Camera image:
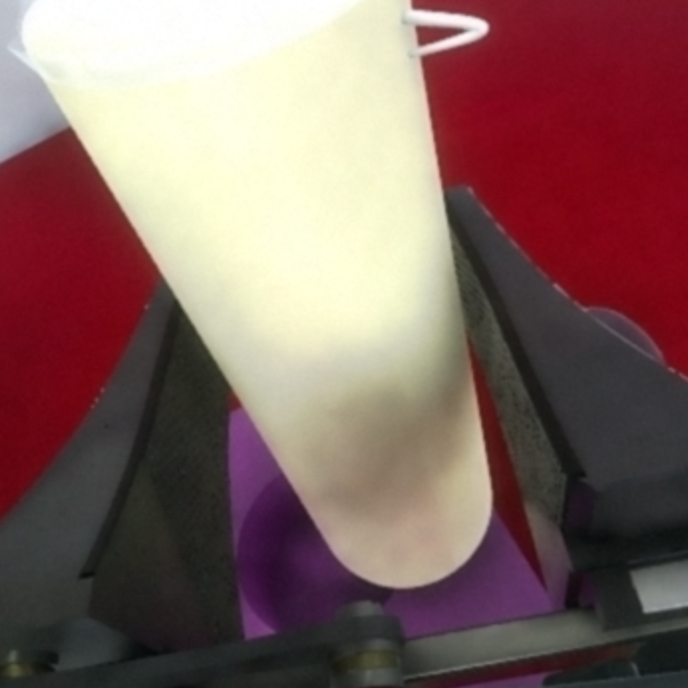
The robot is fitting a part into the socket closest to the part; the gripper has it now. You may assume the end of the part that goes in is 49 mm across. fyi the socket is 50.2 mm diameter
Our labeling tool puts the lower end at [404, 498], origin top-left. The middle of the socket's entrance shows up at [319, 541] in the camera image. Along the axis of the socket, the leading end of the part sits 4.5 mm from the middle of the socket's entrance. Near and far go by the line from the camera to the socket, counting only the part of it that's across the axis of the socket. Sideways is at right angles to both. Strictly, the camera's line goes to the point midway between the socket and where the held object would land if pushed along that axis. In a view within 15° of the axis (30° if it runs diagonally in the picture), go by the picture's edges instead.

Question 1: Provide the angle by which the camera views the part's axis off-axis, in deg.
27

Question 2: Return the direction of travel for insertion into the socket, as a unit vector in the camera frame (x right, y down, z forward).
[0.23, 0.65, 0.73]

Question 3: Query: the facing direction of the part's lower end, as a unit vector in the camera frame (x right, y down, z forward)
[0.23, 0.71, 0.67]

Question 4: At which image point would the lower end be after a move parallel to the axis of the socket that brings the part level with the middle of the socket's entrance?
[406, 504]

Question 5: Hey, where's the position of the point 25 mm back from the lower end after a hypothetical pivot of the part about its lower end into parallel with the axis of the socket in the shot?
[388, 462]

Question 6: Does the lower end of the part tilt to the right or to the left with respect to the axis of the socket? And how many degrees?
2 degrees left

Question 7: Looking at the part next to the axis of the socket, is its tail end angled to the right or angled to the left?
Right

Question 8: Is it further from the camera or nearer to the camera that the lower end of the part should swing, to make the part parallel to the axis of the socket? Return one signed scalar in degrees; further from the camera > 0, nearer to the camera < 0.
4

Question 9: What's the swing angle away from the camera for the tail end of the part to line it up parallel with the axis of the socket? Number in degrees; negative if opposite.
-4

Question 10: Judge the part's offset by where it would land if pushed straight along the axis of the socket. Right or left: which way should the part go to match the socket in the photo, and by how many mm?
Left, 26.5 mm

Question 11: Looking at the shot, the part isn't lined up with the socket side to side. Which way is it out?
Right
